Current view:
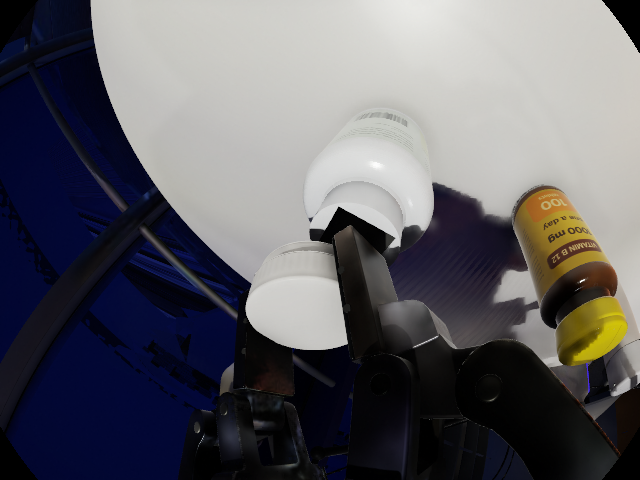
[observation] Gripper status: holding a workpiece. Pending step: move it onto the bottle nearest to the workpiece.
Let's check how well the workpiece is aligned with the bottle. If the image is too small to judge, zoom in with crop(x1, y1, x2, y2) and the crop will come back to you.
crop(250, 170, 460, 380)
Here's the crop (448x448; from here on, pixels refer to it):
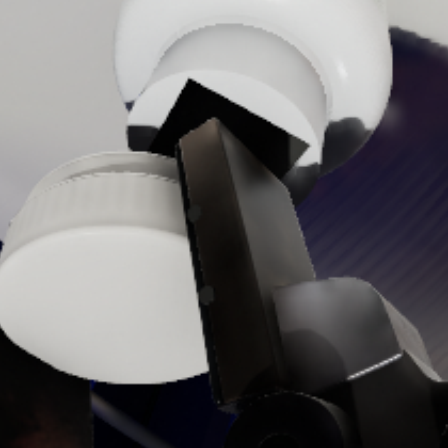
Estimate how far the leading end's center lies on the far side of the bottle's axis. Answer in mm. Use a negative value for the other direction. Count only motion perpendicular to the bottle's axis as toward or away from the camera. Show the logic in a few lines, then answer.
Leading end at (130, 238), bottle at (220, 155)
Gap along the axis ≈ 11.6 mm
Pushed straight on, it lands at (152, 189)
Its miss has a component of 57.7 px away from the camera
Scale that way ≈ 4.13 px/mm
Offset = 57.7 / 4.13 = 14.0 mm
Final answer: 14.0
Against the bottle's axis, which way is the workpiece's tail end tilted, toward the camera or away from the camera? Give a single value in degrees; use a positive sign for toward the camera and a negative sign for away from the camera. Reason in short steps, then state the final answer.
If it were straight, the workpiece would be seen about 54° from end-on
It's seen about 47° from end-on
Its tail end leans 54 - 47 = 7° toward the camera, so its leading end points away from the camera
Final answer: 7
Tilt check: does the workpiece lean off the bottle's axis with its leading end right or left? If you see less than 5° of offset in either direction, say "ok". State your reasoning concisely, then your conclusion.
Leading end at (130, 238)
10 mm back along its center line: (126, 285)
If it were straight, that would be at (108, 285)
The difference has a component of 16.9 px right
At about 6.56 px/mm, that's 16.9 / 6.56 = 2.6 mm
Its tail end leans asin(2.6 / 10) = 15° that way, so its leading end points left
Final answer: Left
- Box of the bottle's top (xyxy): [127, 69, 321, 223]
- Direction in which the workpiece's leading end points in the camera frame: [0.03, -0.61, 0.79]
